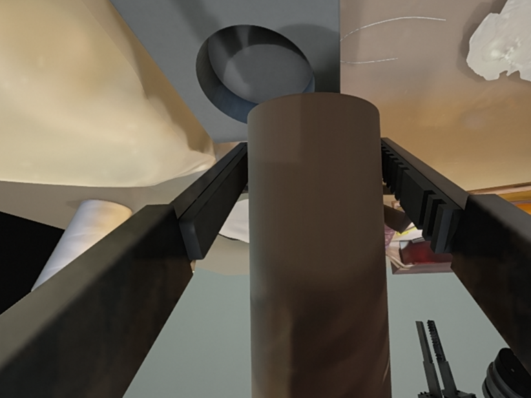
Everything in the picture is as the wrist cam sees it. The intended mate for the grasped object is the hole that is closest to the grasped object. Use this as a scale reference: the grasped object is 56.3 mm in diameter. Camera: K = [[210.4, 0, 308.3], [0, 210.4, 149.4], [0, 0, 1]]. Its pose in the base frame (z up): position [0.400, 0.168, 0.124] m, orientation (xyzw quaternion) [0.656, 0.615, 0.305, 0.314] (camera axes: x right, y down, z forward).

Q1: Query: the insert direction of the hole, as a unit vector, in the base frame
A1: [0.00, 0.00, -1.00]
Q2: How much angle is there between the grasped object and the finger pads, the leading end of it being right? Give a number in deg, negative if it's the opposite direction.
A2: 0
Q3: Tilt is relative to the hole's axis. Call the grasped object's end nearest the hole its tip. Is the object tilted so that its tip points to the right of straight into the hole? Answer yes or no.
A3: no
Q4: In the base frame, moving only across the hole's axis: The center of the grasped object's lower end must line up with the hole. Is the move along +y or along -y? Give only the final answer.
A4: -y
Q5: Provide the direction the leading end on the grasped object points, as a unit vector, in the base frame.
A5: [-0.46, 0.01, -0.89]
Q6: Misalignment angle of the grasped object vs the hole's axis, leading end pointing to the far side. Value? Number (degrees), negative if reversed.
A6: -27
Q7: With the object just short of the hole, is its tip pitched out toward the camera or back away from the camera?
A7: Out toward the camera
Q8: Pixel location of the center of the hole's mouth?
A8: (257, 86)
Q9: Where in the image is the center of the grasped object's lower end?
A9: (312, 119)
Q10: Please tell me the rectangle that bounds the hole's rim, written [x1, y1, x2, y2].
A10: [195, 24, 314, 126]
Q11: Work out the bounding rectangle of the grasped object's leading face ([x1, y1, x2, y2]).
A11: [247, 90, 378, 134]
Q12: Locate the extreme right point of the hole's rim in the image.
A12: (313, 93)
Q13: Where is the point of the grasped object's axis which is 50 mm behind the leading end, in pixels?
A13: (316, 237)
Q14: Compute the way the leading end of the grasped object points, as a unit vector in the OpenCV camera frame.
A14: [-0.03, -0.98, 0.18]
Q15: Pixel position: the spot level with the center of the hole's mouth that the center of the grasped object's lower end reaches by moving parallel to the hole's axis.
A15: (311, 88)
